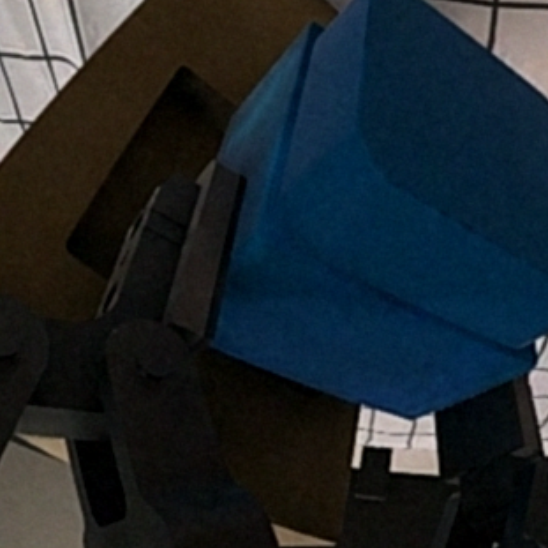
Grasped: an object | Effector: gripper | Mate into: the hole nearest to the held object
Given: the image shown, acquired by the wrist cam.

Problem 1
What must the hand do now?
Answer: Swing the object's back end 5° down in the image, pivoting on its leading end. Turn it 4° clockwise, as seen from its back end. Move the object 0.019 m up in the image and 0.003 m towards the camera. Then push it straight in.

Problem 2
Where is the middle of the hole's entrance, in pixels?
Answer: [241, 222]

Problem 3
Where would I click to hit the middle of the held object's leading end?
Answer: [317, 264]

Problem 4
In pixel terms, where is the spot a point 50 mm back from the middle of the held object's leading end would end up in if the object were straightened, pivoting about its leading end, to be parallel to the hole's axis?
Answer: [482, 162]

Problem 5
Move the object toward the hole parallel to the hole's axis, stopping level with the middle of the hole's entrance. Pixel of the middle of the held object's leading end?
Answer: [291, 279]

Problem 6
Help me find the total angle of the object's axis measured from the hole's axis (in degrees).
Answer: 5°
